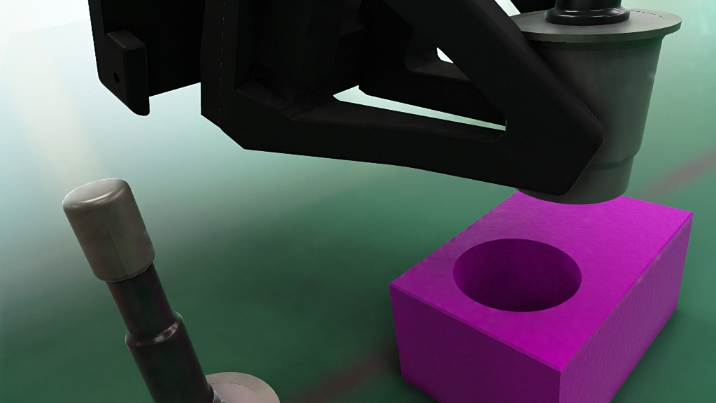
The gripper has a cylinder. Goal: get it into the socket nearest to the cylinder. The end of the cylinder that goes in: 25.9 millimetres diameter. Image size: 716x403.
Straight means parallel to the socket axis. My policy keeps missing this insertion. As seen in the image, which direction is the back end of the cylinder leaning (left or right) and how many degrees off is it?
Right, 4.0 degrees
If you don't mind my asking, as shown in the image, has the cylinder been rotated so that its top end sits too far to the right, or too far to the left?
Its top end sits 4.0° too far to the right.
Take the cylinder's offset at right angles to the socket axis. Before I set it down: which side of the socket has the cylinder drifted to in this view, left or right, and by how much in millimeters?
Right, 10.2 millimeters
